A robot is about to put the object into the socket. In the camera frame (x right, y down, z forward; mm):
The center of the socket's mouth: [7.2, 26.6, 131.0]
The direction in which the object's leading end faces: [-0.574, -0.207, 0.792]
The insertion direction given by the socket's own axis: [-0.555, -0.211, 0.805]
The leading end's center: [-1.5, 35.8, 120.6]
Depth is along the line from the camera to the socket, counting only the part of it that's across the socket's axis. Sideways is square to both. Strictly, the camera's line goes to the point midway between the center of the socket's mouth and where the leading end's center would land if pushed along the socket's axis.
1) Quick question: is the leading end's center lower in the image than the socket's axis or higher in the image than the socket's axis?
lower

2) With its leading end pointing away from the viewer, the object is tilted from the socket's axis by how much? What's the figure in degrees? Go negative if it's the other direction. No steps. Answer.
-1

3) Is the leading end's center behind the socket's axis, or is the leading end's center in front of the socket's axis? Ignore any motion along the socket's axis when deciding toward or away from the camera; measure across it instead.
in front

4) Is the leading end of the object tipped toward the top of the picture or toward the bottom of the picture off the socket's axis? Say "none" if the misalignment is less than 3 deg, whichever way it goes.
none
